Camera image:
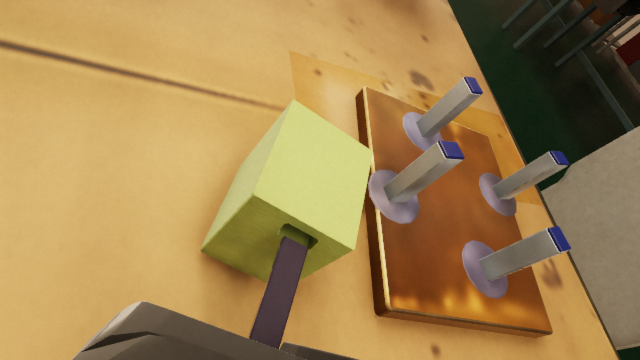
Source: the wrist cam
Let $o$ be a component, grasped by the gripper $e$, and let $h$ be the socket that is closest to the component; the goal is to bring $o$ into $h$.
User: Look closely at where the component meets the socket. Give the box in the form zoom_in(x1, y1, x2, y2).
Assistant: zoom_in(220, 160, 400, 340)
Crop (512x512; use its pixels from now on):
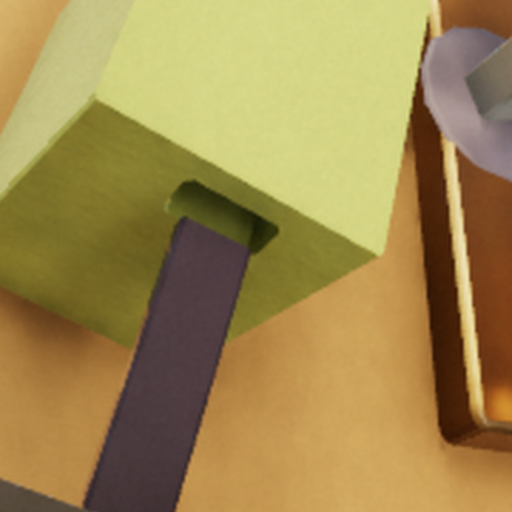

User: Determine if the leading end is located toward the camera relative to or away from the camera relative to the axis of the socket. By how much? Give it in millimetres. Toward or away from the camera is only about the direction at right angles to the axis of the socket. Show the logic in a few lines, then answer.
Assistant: Leading end at (213, 236), socket at (220, 219)
Gap along the axis ≈ 3.8 mm
Pushed straight in, it lands at (222, 208)
Its miss has a component of 10.7 px toward the camera
Scale that way ≈ 4.51 px/mm
Offset = 10.7 / 4.51 = 2.4 mm
So: Toward, 2.4 mm

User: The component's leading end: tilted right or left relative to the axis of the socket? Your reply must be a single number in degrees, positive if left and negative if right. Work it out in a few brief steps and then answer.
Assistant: Leading end at (213, 236)
30 mm back along its center line: (128, 500)
If it were straight, that would be at (134, 497)
The difference has a component of 5.1 px left
At about 10.31 px/mm, that's 5.1 / 10.31 = 0.5 mm
Its tail end leans asin(0.5 / 30) = 1° that way, so its leading end points right
So: -1

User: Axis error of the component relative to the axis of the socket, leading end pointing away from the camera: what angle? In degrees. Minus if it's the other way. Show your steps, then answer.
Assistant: If it were straight, the component would be seen about 60° from end-on
It's seen about 63° from end-on
Its tail end leans 63 - 60 = 3° away from the camera, so its leading end points toward the camera
So: -3

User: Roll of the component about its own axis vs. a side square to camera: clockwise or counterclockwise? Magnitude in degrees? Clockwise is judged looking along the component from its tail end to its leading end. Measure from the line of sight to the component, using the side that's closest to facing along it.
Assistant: Clockwise, 18 degrees

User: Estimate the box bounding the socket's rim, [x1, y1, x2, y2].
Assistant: [162, 180, 279, 254]

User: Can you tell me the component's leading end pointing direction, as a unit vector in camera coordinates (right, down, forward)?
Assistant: [0.24, -0.76, 0.60]
